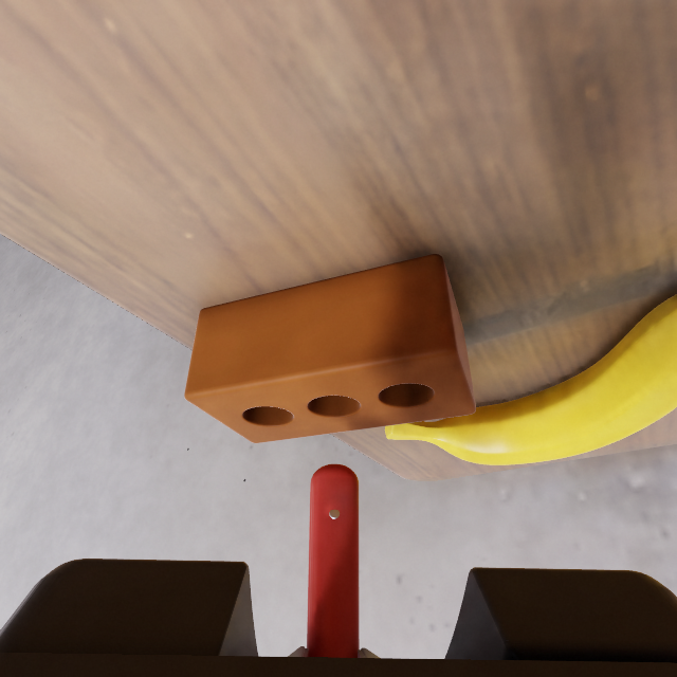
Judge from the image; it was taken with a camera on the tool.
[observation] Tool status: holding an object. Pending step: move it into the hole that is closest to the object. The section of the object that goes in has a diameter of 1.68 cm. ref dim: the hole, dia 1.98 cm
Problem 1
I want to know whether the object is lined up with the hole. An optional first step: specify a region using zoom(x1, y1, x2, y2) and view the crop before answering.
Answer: zoom(130, 310, 480, 660)
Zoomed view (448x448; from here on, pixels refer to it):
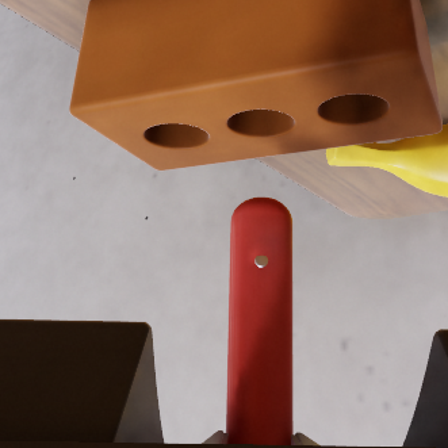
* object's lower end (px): (261, 201)
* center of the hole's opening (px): (261, 123)
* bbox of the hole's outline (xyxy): [227, 109, 294, 136]
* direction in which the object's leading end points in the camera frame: [0.01, -0.79, 0.61]
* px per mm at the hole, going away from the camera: 1.4
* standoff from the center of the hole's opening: 23.1 mm
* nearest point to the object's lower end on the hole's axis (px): (261, 201)

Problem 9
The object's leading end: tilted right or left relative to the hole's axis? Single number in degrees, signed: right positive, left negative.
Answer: 1

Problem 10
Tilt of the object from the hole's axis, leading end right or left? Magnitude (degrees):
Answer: right, 1°

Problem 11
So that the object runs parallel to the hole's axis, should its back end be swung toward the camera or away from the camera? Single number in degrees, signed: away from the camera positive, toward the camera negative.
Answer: 6

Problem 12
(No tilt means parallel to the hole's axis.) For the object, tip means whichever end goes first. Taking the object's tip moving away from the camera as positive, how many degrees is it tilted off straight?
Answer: 6°
